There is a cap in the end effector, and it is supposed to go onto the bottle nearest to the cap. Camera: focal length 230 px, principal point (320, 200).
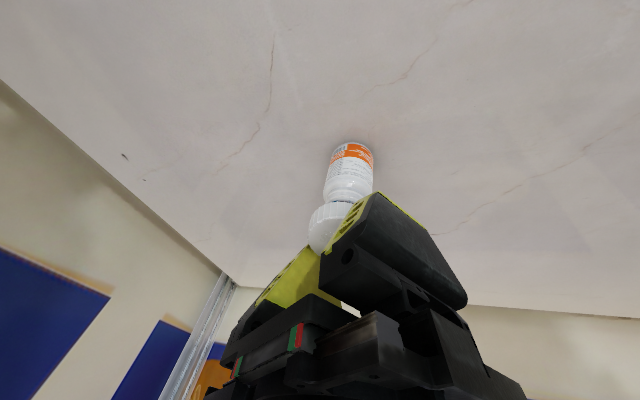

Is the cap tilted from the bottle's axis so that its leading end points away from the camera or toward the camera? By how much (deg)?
11° away

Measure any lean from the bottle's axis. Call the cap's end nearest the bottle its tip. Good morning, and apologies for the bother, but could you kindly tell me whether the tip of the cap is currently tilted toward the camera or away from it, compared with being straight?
Away

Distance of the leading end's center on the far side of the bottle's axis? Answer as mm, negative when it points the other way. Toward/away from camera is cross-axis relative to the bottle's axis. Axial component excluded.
-21.2

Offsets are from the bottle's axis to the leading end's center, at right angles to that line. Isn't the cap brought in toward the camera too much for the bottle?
Yes

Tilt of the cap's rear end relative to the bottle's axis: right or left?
Right

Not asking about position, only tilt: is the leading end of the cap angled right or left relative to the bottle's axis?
Left

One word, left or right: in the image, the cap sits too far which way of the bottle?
left

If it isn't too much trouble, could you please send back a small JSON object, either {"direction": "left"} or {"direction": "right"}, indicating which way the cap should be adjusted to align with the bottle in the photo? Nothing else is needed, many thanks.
{"direction": "right"}

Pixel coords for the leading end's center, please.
(340, 225)

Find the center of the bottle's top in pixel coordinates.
(344, 215)

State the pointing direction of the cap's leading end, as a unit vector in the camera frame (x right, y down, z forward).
[0.10, -0.59, 0.80]

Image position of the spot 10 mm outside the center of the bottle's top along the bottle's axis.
(343, 224)

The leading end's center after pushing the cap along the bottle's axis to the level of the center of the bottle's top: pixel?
(344, 197)
